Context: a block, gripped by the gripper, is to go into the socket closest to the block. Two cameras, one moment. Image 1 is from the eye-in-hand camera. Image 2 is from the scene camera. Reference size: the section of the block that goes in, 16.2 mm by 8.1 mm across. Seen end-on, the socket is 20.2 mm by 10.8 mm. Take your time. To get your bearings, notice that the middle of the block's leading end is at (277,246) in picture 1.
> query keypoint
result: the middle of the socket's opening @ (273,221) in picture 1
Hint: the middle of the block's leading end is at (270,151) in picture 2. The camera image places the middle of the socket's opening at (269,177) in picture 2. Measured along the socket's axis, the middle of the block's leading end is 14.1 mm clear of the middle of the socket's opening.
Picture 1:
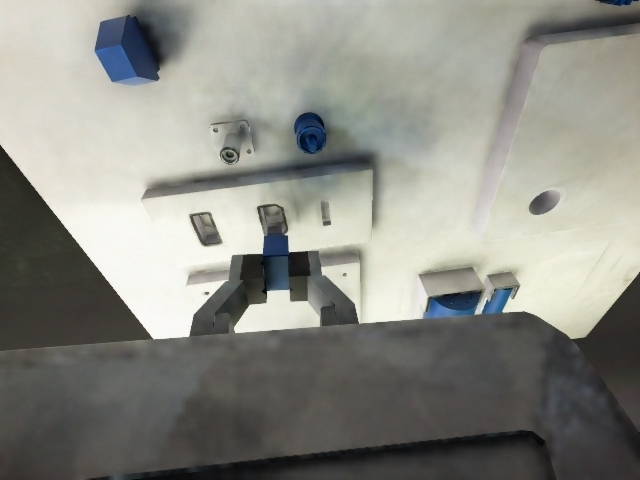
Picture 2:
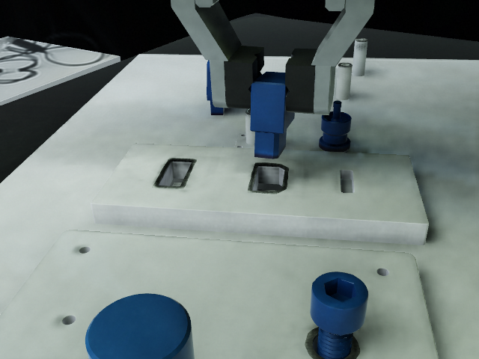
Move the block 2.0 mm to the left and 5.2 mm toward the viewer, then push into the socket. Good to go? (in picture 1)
No. Tilt the block's rear end 9 deg away from the viewer, pivoting on its leading end. Twist it 7 deg anticlockwise, as seen from its rear end. Then make that move, and push it straight in.
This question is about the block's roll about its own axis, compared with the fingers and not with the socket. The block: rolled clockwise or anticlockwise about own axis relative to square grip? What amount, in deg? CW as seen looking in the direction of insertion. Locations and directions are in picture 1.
clockwise, 1 deg
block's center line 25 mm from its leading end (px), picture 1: (277,276)
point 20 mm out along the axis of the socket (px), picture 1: (273,246)
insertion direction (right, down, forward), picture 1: [-0.10, -0.66, 0.74]
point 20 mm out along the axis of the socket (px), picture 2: (269,129)
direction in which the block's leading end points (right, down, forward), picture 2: [-0.02, 0.93, 0.37]
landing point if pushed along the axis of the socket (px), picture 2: (270,185)
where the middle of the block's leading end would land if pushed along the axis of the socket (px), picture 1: (277,229)
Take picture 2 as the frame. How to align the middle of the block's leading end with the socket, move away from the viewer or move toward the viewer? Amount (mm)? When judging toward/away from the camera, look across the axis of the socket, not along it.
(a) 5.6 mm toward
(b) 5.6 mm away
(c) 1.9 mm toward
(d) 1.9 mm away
b
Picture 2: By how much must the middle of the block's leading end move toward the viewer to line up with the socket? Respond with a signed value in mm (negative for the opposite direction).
-5.6
